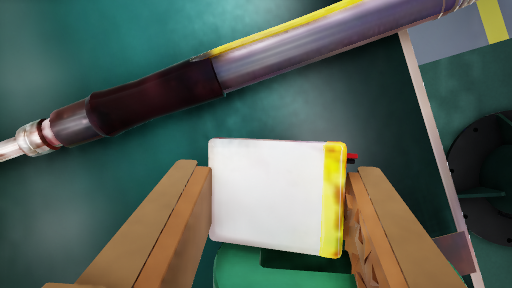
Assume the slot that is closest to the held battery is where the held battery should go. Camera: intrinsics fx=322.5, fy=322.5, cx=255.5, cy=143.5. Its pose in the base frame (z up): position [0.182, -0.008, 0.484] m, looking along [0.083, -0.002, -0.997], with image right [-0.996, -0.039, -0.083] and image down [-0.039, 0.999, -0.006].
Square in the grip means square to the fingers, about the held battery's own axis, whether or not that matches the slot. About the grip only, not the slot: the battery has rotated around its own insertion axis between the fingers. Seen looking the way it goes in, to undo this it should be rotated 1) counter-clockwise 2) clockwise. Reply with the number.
1
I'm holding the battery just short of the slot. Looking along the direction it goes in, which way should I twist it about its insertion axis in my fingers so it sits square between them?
Counterclockwise
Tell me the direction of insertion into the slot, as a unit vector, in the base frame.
[0.00, 0.96, -0.27]
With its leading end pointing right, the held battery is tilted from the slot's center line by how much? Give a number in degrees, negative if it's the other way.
1.2
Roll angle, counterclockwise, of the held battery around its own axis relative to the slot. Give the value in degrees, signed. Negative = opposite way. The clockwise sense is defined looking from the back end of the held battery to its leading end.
-11.6
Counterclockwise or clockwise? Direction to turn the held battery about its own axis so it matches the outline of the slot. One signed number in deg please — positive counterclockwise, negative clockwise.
11.6
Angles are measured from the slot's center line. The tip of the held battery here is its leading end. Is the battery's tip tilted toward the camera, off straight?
Yes.
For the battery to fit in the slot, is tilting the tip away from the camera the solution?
Yes
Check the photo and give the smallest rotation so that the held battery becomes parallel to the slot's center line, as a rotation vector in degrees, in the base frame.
[-12, 0, 0]
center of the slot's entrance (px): x=333, y=261
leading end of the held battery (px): x=272, y=247
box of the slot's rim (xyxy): [259, 246, 414, 278]
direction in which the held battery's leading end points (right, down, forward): [-0.03, 1.00, 0.06]
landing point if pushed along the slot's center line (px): x=272, y=257
